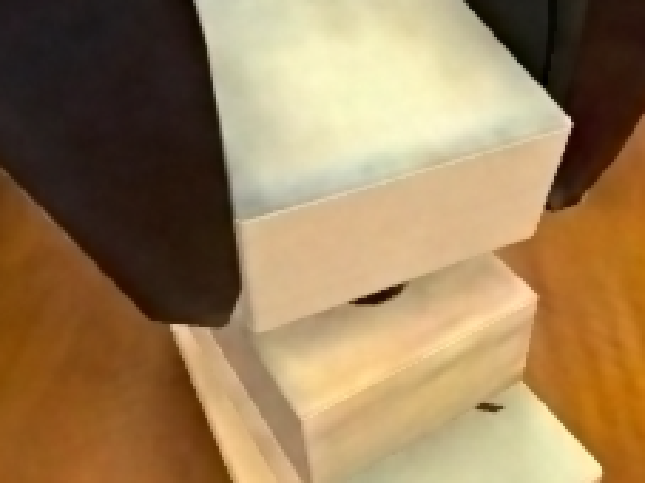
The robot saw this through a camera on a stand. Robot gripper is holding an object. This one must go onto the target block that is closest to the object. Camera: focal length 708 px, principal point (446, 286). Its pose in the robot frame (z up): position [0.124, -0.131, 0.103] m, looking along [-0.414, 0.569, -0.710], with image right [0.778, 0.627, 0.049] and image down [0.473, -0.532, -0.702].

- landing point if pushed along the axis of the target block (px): (348, 257)
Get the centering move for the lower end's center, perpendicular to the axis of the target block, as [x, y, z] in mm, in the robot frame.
[2.6, -0.7, 0.0]
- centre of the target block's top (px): (360, 271)
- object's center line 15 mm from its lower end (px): (347, 62)
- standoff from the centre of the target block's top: 11 mm
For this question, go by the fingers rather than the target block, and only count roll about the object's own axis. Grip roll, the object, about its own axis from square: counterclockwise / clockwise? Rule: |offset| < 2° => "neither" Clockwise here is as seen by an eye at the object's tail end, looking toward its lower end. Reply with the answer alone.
neither
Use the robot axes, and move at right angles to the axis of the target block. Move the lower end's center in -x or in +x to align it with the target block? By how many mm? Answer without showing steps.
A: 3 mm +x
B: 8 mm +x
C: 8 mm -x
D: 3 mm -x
A
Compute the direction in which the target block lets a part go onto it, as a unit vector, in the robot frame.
[0.00, 0.00, -1.00]
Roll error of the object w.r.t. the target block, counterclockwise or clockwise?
clockwise
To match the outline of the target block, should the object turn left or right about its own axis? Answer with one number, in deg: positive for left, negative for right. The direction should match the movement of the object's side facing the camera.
-6
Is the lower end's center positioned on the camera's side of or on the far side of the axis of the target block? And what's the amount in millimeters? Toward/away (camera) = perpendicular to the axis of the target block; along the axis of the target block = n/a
far side, 2 mm
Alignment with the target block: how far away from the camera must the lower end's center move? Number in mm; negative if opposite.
-2
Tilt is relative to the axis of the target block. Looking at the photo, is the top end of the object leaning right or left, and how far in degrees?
Right, 4°
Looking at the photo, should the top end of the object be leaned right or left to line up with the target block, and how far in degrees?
Left, 4°
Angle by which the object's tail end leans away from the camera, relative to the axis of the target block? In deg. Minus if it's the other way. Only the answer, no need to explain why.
-8
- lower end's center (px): (343, 182)
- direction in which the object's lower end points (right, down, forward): [-0.14, 0.59, 0.79]
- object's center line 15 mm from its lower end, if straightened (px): (334, 49)
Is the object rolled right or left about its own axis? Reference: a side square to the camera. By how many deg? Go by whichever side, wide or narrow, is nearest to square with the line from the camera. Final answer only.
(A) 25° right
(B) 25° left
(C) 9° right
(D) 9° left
A
